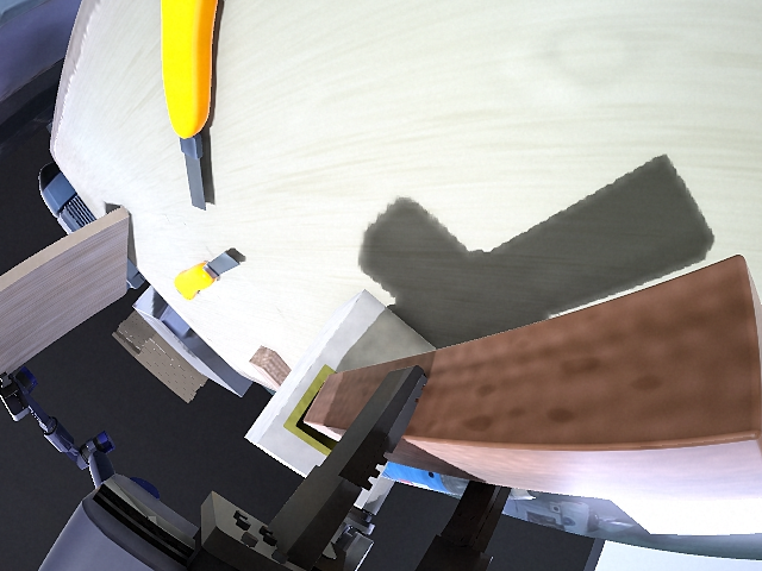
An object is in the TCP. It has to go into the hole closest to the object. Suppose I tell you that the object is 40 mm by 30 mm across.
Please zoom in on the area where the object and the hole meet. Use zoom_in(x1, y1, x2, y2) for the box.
zoom_in(250, 191, 630, 571)
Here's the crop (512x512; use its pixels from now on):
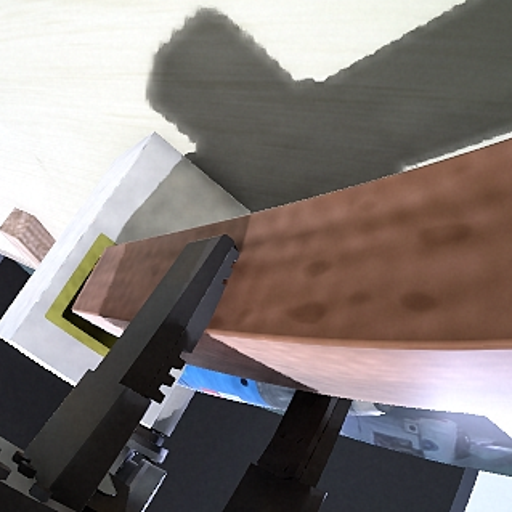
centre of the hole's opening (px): (126, 311)
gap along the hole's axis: 3.3 mm
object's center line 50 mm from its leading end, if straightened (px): (187, 301)
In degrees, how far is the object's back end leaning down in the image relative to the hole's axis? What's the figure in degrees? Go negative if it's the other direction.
+1
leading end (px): (128, 302)
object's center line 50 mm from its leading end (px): (185, 305)
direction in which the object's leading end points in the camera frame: [-0.45, 0.28, 0.85]
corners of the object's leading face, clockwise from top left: (105, 246), (182, 293), (151, 355), (69, 309)
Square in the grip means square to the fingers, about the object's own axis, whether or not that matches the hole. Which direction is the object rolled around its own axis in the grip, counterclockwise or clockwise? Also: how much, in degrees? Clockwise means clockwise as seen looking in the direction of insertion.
counterclockwise, 6 deg
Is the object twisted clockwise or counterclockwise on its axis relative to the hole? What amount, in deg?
counterclockwise, 5 deg
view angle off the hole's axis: 22 deg
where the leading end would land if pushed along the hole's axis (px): (125, 302)
